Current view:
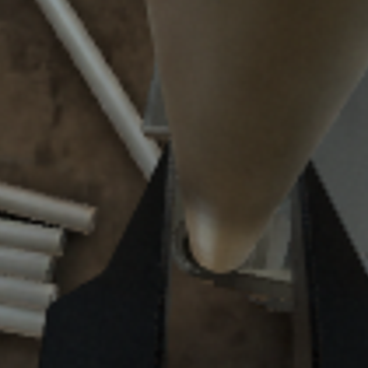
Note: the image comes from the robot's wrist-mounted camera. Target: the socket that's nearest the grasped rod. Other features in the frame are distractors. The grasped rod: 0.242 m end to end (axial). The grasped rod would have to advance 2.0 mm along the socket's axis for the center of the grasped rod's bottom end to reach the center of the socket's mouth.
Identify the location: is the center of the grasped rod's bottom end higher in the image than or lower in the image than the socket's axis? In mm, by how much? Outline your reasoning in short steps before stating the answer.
Leading end at (221, 240), socket at (207, 240)
Gap along the axis ≈ 2.0 mm
Pushed straight in, it lands at (221, 241)
Its miss has a component of 1.7 px down in the image
Scale that way ≈ 4.36 px/mm
Offset = 1.7 / 4.36 = 0.4 mm
Answer: 0.4 mm lower

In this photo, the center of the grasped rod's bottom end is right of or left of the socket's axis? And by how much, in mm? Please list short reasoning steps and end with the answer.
Leading end at (221, 240), socket at (207, 240)
Gap along the axis ≈ 2.0 mm
Pushed straight in, it lands at (221, 241)
Its miss has a component of 14.2 px right
Scale that way ≈ 4.35 px/mm
Offset = 14.2 / 4.35 = 3.3 mm
Answer: 3.3 mm right

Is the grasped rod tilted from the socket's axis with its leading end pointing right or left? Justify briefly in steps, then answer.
Leading end at (221, 240)
50 mm back along its center line: (225, 220)
If it were straight, that would be at (197, 219)
The difference has a component of 27.0 px right
At about 5.43 px/mm, that's 27.0 / 5.43 = 5.0 mm
Its tail end leans asin(5.0 / 50) = 6° that way, so its leading end points left
Answer: left

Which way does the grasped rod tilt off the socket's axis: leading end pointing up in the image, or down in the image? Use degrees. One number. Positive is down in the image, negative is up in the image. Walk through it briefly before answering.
Leading end at (221, 240)
50 mm back along its center line: (225, 220)
If it were straight, that would be at (197, 219)
The difference has a component of 1.3 px down in the image
At about 5.43 px/mm, that's 1.3 / 5.43 = 0.2 mm
Its tail end leans asin(0.2 / 50) = 0° that way
Answer: 0

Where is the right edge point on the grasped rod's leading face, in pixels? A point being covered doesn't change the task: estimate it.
(252, 240)

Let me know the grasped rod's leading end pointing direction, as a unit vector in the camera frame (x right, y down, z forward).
[0.05, 0.14, 0.99]
